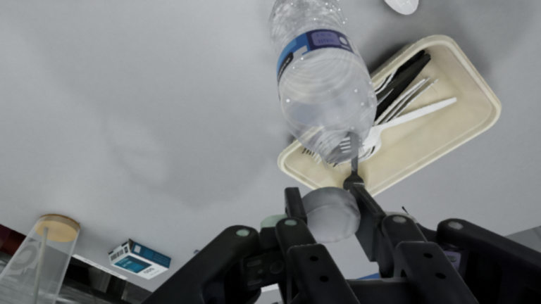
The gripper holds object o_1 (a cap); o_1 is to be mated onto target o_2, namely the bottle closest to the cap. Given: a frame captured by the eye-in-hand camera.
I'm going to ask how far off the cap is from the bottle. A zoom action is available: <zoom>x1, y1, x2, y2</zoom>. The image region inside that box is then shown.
<zoom>230, 120, 390, 280</zoom>
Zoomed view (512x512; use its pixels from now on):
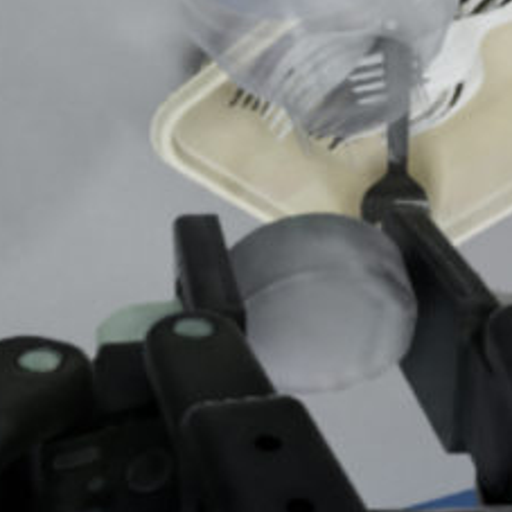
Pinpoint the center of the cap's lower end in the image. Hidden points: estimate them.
(306, 276)
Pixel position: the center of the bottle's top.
(363, 123)
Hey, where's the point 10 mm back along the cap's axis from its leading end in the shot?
(318, 327)
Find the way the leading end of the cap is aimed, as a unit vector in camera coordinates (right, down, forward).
[-0.04, -0.63, 0.78]
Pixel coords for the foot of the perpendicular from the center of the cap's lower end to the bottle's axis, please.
(397, 240)
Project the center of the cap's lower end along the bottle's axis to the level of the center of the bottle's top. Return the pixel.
(283, 159)
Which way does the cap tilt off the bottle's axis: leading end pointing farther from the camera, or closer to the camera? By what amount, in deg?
farther, 5 degrees
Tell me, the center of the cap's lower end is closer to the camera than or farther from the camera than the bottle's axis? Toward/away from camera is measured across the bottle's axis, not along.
farther
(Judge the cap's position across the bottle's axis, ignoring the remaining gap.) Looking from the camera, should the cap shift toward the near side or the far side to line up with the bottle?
Near side
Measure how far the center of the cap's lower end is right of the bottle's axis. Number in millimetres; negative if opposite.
-15
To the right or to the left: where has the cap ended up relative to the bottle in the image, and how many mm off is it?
To the left, 15 mm
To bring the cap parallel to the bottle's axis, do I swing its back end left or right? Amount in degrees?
left, 1 degree
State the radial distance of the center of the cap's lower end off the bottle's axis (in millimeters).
15 mm
